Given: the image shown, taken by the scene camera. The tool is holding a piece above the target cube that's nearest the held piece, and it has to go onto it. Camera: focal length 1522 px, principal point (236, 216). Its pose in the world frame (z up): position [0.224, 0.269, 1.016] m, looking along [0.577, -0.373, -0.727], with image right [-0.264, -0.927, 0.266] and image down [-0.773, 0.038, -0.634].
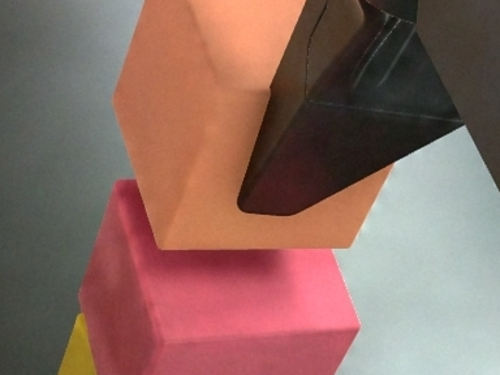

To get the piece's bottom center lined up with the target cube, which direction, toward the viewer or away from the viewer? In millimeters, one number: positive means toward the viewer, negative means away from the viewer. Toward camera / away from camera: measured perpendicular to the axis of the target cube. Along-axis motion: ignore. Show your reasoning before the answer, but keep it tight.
Bottom at (228, 174), target cube at (237, 251)
Gap along the axis ≈ 9.0 mm
Pushed straight on, it lands at (215, 208)
Its miss has a component of 31.6 px away from the viewer
Scale that way ≈ 4.23 px/mm
Offset = 31.6 / 4.23 = 7.5 mm
Answer: 7.5
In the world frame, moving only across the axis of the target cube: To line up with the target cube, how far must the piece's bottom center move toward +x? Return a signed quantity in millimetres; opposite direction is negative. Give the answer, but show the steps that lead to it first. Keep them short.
Move to the right ≈ 6.5 mm, along [-0.54, -0.84, 0.00]
Move away from the viewer ≈ -7.5 mm, along [0.84, -0.54, 0.00]
x: 6.5 × -0.54 + -7.5 × 0.84 = -9.8 mm
Answer: -9.8
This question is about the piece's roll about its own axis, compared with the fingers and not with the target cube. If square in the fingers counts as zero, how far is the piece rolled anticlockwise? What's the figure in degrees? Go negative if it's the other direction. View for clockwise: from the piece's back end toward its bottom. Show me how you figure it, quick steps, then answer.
Across its bottom, its midline runs from (132, 172) to (319, 176)
Square in the fingers, that would run from (132, 172) to (319, 176)
So it's rolled about 0°
Answer: 0
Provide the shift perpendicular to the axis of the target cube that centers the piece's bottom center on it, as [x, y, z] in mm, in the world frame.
[-9.8, -1.4, 0.0]
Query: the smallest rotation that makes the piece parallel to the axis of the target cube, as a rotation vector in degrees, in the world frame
[-3, -3, 0]
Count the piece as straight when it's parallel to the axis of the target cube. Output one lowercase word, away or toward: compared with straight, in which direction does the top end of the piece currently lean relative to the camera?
away
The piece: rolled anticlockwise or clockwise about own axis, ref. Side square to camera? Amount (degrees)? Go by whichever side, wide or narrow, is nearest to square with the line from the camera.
31 deg anticlockwise
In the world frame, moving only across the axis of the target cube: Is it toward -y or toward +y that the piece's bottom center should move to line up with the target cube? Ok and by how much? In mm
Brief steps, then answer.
Move to the right ≈ 6.5 mm, along [-0.54, -0.84, 0.00]
Move away from the viewer ≈ -7.5 mm, along [0.84, -0.54, 0.00]
y: 6.5 × -0.84 + -7.5 × -0.54 = -1.4 mm
Answer: 1.4 mm -y
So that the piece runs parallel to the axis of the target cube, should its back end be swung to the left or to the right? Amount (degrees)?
1 deg left
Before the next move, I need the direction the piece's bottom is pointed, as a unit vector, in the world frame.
[-0.06, 0.05, -1.00]
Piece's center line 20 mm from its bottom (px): (264, 88)
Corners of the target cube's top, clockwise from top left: (112, 176), (305, 170), (365, 328), (160, 343)
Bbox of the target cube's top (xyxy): [112, 170, 365, 343]
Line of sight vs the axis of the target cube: 42 deg
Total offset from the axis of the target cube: 9.9 mm
